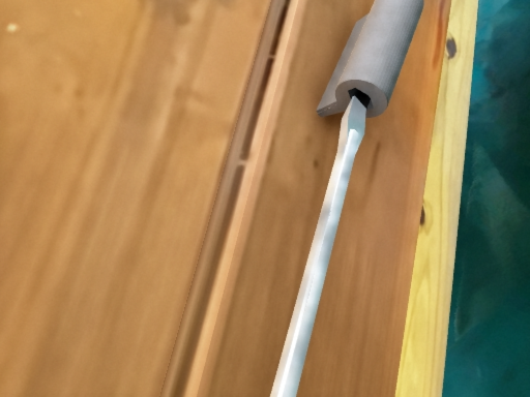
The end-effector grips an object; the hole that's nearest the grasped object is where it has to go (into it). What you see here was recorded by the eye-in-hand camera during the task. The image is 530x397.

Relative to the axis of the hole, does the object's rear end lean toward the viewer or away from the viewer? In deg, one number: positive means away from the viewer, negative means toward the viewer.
-6
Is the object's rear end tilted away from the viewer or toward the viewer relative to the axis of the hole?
Toward
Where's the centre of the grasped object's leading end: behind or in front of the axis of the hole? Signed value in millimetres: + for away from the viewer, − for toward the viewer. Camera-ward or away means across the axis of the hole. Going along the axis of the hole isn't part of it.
-0.7
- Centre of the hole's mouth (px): [360, 99]
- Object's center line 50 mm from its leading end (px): [329, 215]
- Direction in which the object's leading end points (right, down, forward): [0.29, -0.80, 0.53]
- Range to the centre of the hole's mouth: 17.5 cm
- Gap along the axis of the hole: 2.1 mm
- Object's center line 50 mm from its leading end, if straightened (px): [312, 218]
